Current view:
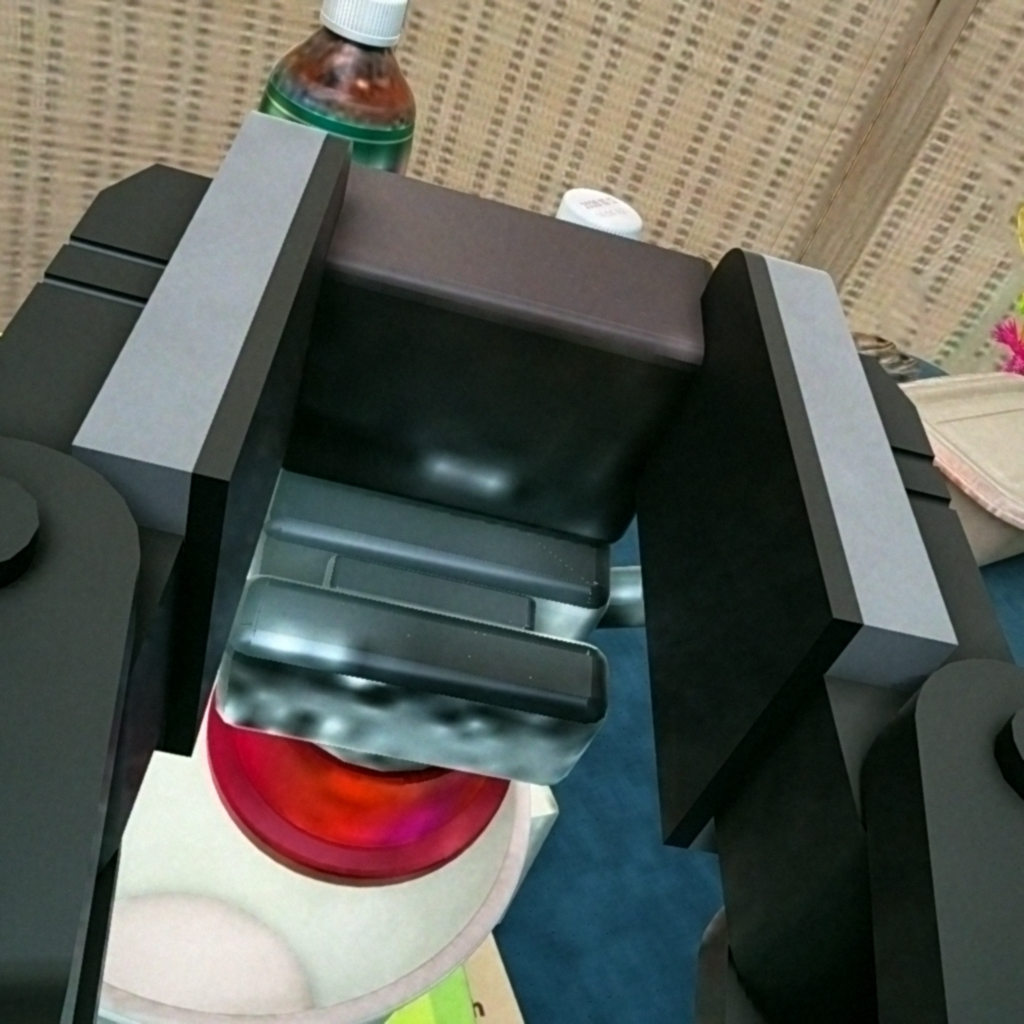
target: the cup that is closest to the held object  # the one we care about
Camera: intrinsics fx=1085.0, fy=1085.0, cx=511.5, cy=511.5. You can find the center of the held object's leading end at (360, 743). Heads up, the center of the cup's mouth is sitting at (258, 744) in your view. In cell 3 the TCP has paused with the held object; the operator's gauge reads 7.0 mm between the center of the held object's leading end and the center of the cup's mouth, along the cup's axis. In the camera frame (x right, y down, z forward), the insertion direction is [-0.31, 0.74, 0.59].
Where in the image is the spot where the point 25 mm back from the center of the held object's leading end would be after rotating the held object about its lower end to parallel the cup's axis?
(413, 603)

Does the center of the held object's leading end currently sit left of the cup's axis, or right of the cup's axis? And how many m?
0.0120 m right

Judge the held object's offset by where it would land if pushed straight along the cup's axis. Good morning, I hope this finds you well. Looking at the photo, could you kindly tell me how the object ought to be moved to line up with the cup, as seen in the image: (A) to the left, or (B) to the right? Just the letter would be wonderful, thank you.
A

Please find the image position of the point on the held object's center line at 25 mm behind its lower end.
(398, 638)

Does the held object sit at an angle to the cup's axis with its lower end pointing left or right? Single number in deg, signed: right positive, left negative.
+1.3

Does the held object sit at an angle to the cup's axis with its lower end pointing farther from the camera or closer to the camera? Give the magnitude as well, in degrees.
12.1° farther

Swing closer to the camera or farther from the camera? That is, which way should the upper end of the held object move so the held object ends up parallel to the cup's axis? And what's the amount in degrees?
12.1° farther

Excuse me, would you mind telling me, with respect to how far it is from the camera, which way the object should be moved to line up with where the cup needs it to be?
Farther from the camera

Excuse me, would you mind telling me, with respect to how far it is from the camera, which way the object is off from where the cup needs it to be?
Too near the camera
